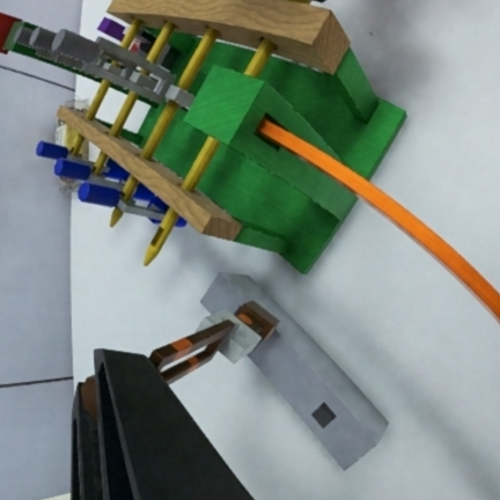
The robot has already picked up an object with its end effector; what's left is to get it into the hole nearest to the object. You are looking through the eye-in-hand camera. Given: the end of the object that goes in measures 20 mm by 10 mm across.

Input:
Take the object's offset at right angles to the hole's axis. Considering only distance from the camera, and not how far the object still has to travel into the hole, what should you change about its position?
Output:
Move it farther from the camera
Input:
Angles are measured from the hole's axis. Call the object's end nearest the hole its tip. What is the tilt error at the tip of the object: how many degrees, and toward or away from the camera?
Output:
10° away from the camera
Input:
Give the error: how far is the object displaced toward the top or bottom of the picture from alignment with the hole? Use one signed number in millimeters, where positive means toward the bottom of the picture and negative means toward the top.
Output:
-5.5 mm
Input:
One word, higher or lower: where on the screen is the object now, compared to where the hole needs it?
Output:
higher
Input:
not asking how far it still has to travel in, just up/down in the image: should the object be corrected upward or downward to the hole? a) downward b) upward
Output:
a
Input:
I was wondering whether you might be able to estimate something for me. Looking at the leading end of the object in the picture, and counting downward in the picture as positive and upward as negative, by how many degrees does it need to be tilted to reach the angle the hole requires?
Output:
+8°
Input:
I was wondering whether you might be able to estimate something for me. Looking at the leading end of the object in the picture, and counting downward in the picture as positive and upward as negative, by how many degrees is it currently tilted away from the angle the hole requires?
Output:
-8°
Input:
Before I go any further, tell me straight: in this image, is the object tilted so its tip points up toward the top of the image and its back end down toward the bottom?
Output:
Yes
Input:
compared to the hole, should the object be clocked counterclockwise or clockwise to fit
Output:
clockwise
